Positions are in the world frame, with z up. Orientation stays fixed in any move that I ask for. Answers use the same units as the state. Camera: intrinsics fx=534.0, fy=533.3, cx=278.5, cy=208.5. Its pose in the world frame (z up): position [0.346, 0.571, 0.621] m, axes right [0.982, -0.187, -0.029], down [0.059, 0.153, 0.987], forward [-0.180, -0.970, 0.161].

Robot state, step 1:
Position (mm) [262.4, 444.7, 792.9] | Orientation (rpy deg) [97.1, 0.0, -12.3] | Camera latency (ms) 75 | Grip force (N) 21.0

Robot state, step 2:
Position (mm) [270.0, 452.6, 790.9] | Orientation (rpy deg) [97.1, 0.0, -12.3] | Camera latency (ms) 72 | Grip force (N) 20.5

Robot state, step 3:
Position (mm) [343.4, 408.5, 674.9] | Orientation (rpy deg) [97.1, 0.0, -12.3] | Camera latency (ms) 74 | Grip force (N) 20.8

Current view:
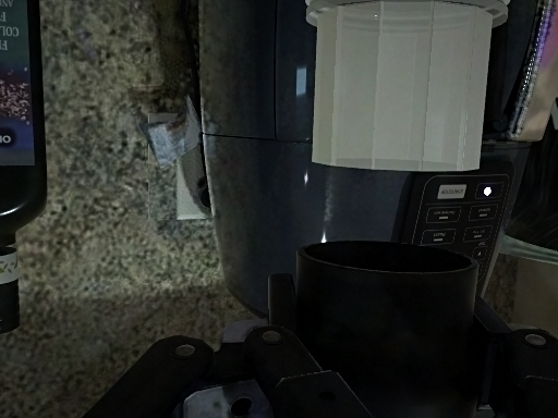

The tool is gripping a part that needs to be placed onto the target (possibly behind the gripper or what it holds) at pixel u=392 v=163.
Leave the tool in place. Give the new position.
[343.4, 408.5, 674.9]
